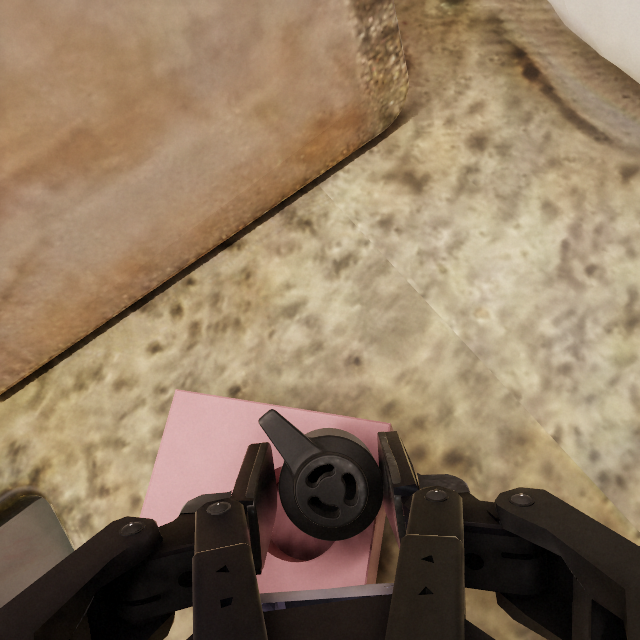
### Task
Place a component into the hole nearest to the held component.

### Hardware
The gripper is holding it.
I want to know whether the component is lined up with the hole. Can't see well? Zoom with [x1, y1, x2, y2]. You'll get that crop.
[180, 300, 450, 570]
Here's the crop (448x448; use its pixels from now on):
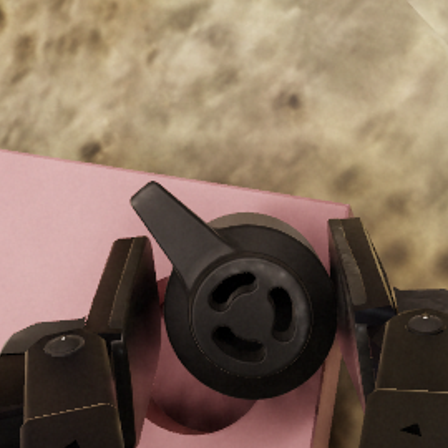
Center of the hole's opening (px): (192, 350)
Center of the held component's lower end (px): (248, 288)
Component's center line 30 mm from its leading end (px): (253, 313)

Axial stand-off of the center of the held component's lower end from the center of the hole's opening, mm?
Hard to tell from nearly end-on: about 0 to 15 mm. A side view would help.
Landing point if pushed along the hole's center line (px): (252, 290)
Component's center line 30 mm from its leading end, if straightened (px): (218, 269)

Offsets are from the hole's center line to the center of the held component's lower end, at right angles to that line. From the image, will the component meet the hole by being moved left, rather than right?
Yes

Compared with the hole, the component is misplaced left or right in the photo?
Right

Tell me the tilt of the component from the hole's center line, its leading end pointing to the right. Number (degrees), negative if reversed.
-11

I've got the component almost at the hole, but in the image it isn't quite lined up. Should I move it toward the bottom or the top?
bottom

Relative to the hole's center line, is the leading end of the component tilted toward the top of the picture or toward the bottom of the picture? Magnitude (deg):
Up, 14°
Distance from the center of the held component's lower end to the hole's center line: 16.9 mm
